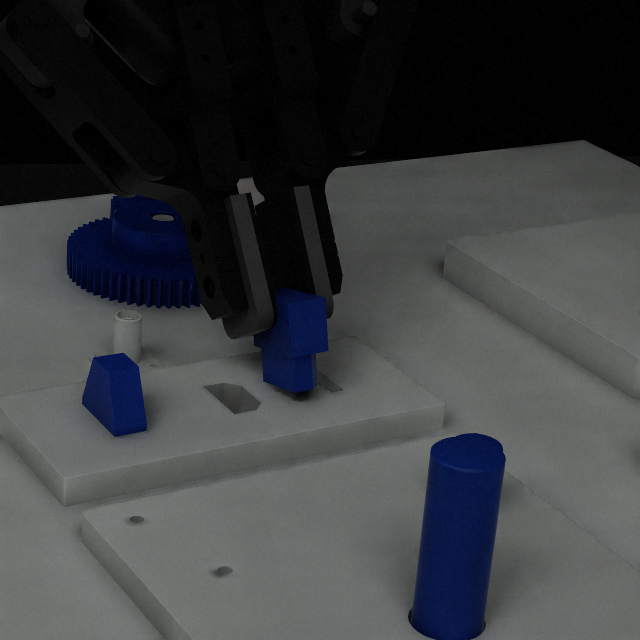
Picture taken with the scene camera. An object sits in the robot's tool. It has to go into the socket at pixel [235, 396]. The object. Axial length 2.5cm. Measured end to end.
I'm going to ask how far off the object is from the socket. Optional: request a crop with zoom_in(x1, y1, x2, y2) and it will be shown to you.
zoom_in(140, 160, 420, 440)
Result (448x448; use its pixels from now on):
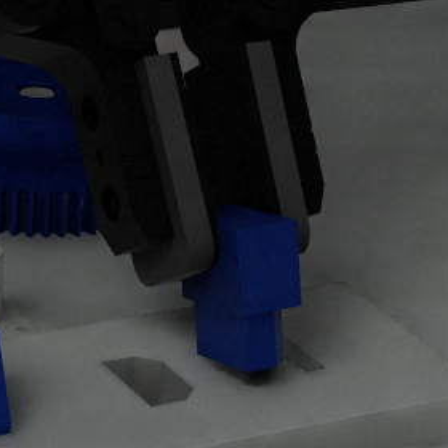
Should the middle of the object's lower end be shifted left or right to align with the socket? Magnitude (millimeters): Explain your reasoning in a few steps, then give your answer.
Lower end at (244, 358), socket at (152, 378)
Gap along the axis ≈ 2.6 mm
Pushed straight in, it lands at (243, 372)
Its miss has a component of 91.2 px right
Scale that way ≈ 5.73 px/mm
Offset = 91.2 / 5.73 = 15.9 mm
Final answer: left, 15.9 mm
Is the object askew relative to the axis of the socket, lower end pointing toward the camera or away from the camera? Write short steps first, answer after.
If it were straight, the object would be seen about 65° from end-on
It's seen about 76° from end-on
Its back end leans 76 - 65 = 11° away from the camera, so its lower end points toward the camera
Final answer: toward
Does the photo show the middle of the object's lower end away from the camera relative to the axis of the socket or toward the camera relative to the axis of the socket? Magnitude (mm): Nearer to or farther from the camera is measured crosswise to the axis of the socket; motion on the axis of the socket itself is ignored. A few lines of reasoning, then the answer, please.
Lower end at (244, 358), socket at (152, 378)
Gap along the axis ≈ 2.6 mm
Pushed straight in, it lands at (243, 372)
Its miss has a component of 12.8 px away from the camera
Scale that way ≈ 2.48 px/mm
Offset = 12.8 / 2.48 = 5.2 mm
Final answer: away, 5.2 mm
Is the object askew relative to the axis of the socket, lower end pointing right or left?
right
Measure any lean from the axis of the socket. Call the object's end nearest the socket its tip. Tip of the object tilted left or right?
Right
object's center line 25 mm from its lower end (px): (236, 218)
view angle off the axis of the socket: 64°
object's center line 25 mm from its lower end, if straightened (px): (255, 227)
